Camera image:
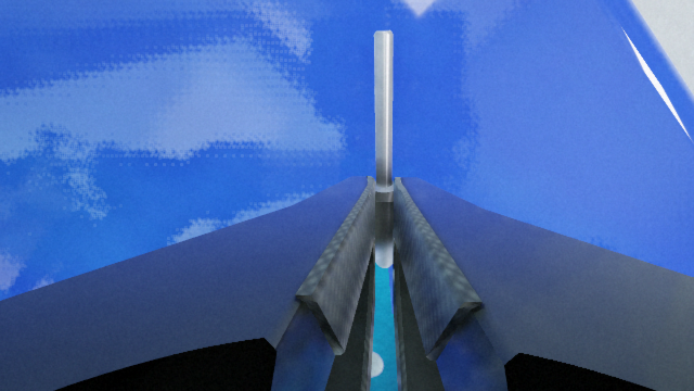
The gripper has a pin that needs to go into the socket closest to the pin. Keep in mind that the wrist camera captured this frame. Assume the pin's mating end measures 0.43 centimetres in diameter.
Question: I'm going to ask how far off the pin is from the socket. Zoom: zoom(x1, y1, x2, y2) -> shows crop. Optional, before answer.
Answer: zoom(240, 101, 530, 391)
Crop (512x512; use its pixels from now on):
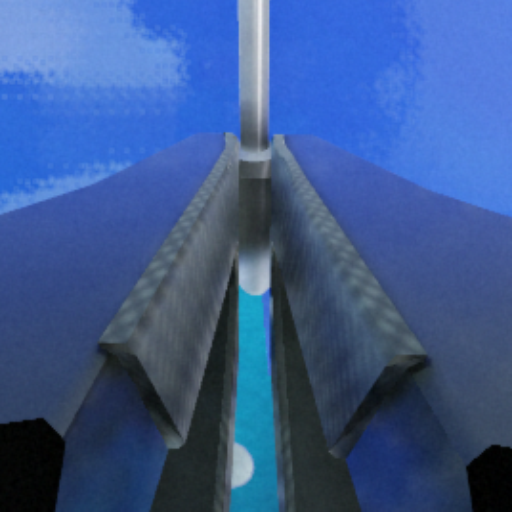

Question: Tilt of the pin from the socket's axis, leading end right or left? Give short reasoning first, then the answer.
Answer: Leading end at (255, 290)
30 mm back along its center line: (254, 59)
If it were straight, that would be at (296, 63)
The difference has a component of 42.8 px left
At about 9.47 px/mm, that's 42.8 / 9.47 = 4.5 mm
Its back end leans asin(4.5 / 30) = 9° that way, so its leading end points right
Final answer: right

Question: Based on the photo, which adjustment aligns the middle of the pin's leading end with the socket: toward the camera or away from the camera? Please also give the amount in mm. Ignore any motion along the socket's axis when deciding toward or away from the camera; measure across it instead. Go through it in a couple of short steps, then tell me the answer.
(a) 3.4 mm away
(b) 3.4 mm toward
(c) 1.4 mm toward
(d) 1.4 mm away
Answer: Leading end at (255, 290), socket at (226, 463)
Gap along the axis ≈ 28.0 mm
Pushed straight in, it lands at (226, 443)
Its miss has a component of 19.5 px away from the camera
Scale that way ≈ 5.77 px/mm
Offset = 19.5 / 5.77 = 3.4 mm
Final answer: b

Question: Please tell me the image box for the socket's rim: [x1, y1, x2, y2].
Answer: [200, 441, 252, 486]

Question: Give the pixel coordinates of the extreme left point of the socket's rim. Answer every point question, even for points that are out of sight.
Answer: (201, 456)

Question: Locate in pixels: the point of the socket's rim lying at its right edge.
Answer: (252, 469)
